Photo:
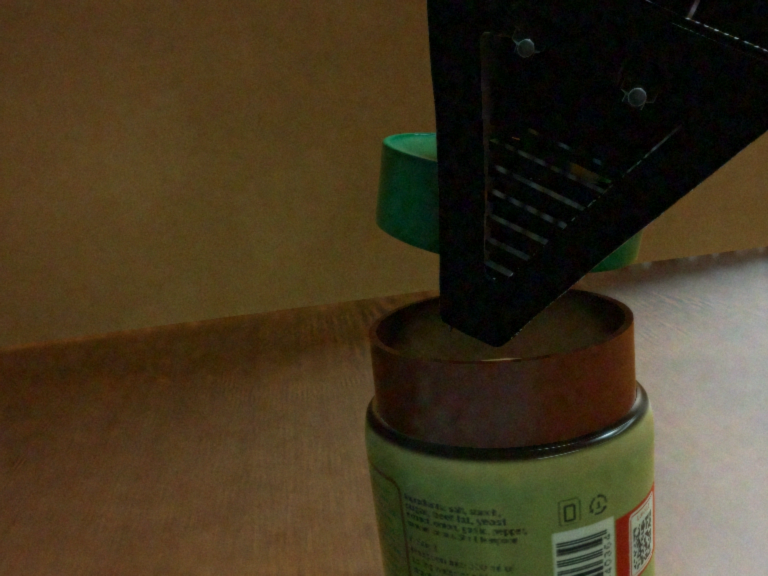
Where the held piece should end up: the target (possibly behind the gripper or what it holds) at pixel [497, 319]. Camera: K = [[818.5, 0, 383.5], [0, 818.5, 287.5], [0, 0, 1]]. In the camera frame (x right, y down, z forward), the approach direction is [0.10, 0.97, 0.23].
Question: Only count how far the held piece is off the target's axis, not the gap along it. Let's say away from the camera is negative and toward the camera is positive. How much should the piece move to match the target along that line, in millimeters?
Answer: +28 mm
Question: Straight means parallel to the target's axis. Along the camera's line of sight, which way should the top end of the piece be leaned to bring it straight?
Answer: Away from the camera
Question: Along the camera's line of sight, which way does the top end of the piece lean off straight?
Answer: Toward the camera
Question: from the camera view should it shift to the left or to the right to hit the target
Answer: to the left
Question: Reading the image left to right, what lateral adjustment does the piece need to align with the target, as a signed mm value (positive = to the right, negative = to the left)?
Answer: -3 mm
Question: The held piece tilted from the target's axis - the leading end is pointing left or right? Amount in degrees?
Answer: Left, 13°
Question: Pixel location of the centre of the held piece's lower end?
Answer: (504, 233)
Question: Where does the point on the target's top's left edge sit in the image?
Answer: (368, 328)
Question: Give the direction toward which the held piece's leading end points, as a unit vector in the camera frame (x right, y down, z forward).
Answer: [-0.11, 0.95, 0.31]
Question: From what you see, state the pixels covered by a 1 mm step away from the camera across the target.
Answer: 1.3
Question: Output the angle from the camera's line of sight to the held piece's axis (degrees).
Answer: 77°
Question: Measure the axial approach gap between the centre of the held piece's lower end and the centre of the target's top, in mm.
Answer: 14 mm
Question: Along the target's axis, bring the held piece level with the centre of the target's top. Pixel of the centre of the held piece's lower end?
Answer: (507, 288)
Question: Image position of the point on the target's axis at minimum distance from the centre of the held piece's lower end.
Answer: (493, 257)
